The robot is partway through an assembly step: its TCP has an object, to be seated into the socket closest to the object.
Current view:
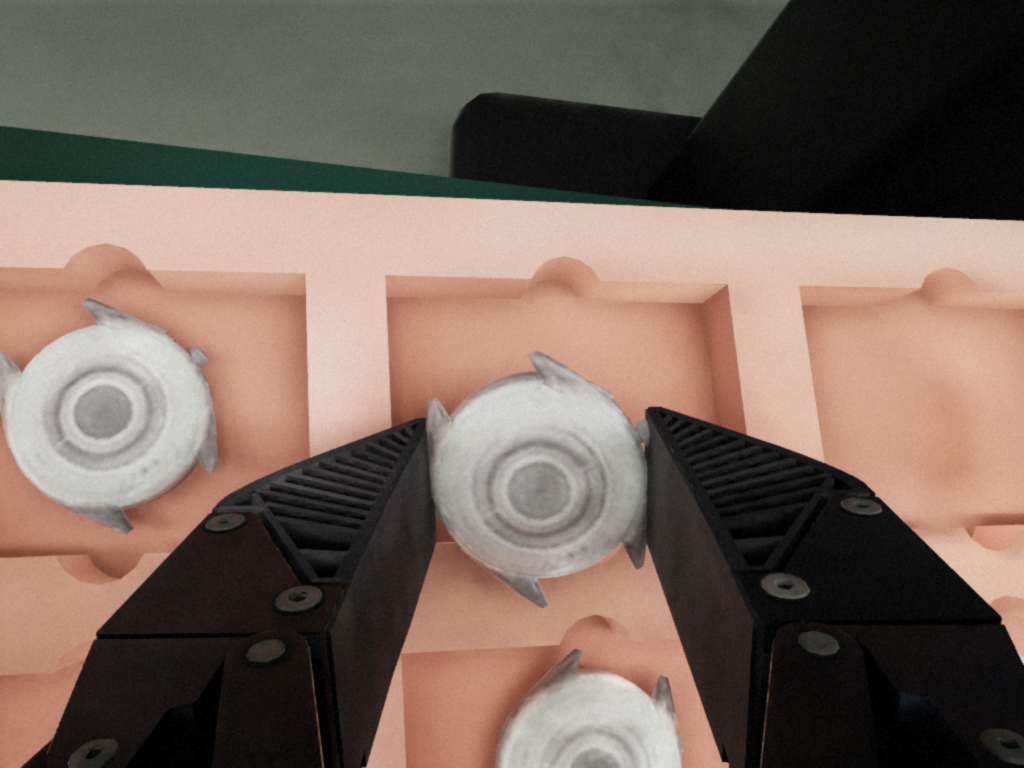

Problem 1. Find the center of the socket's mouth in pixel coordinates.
(572, 405)
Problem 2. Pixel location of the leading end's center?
(538, 468)
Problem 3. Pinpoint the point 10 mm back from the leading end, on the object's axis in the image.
(538, 490)
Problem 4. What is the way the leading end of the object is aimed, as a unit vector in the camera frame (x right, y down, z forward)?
[0.02, -0.29, 0.96]
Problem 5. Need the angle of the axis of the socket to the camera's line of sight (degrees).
16°
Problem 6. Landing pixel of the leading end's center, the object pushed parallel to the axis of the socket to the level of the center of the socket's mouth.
(524, 474)
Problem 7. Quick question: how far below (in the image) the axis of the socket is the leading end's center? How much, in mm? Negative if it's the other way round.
16
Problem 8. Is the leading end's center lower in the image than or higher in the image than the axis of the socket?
lower
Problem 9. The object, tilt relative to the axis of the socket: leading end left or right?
right
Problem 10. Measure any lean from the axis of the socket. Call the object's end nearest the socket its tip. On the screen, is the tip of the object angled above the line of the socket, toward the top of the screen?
Yes
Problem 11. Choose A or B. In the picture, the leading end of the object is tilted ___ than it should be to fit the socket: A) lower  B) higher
B
